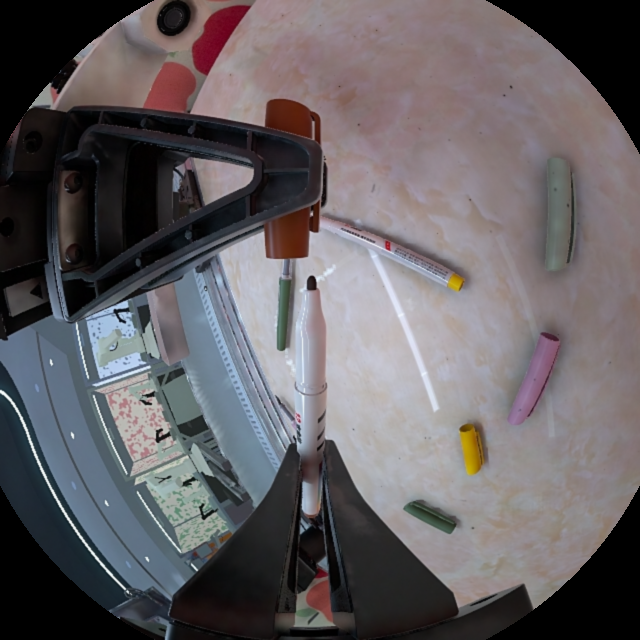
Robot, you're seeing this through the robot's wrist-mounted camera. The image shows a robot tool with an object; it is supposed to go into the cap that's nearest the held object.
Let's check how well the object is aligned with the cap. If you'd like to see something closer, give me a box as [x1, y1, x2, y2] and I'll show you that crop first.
[230, 230, 390, 390]
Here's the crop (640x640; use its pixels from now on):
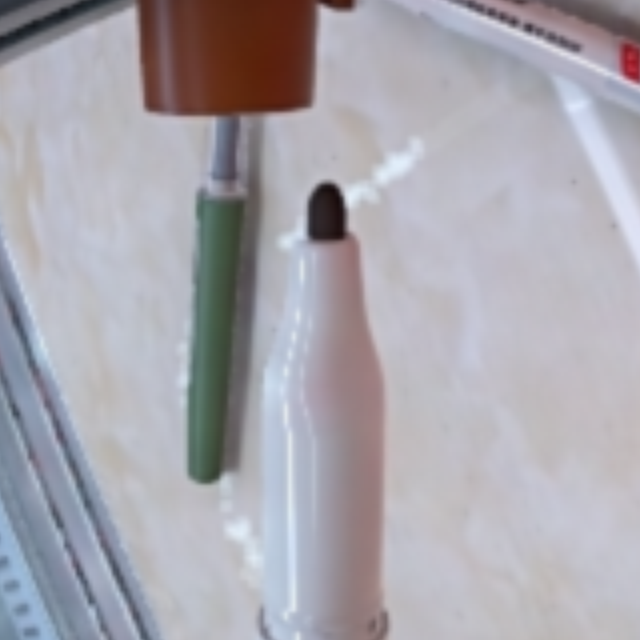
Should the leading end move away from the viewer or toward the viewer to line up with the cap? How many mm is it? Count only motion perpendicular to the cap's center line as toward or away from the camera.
Unclear from this view: somewhere between 0.0 mm and 11.0 mm away. A closer look or another angle would help.
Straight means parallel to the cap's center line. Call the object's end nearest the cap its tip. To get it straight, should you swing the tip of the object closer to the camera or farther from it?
farther
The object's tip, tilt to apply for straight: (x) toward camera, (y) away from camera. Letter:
y
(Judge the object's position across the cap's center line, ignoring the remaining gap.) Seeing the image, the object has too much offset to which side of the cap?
The right
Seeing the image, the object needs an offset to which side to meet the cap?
The left
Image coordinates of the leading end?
[327, 181]
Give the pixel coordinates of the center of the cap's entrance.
[229, 107]
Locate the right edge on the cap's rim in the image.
[304, 106]
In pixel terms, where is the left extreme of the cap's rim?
[154, 109]
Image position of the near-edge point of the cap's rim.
[225, 115]
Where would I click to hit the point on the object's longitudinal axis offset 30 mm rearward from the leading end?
[323, 589]
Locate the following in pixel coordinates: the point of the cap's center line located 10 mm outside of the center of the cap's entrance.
[232, 261]
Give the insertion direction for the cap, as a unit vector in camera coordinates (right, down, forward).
[0.01, -0.94, -0.34]
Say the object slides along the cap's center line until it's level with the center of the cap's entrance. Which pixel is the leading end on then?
[327, 112]
